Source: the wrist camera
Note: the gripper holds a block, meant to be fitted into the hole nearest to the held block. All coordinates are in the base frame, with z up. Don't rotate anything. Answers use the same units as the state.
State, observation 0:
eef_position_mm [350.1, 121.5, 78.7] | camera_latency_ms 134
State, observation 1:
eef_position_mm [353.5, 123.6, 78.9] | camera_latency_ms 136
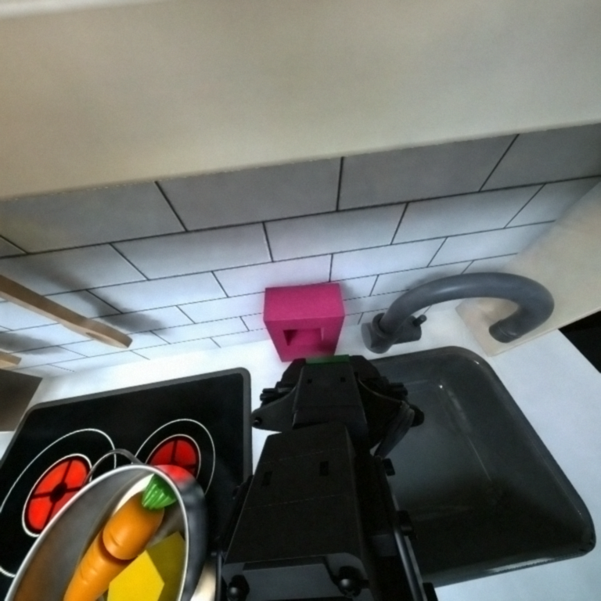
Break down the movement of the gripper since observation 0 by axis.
[3.4, 2.1, 0.2]
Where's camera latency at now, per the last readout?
136 ms
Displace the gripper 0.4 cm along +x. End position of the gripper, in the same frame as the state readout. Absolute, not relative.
[357.5, 123.6, 78.9]
